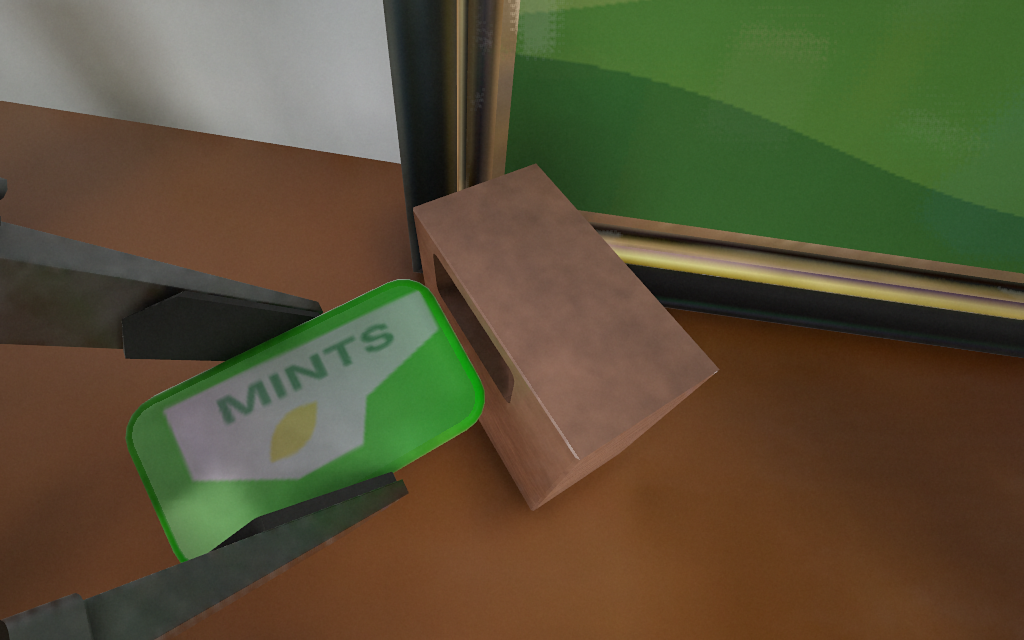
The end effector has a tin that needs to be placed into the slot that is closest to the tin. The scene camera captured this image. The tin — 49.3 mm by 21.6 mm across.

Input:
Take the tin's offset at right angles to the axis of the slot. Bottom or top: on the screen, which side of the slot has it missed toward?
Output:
bottom
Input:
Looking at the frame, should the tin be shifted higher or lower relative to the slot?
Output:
Higher
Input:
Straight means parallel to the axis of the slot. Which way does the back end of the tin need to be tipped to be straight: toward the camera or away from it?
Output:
The back end needs to be tipped toward the camera.
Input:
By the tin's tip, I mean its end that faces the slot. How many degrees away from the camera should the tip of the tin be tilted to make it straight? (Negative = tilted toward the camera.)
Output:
7°
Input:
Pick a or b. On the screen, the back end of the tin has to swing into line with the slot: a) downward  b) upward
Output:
b
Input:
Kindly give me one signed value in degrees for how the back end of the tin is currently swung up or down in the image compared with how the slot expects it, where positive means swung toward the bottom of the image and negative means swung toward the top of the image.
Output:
+2°
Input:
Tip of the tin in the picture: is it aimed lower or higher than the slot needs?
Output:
higher
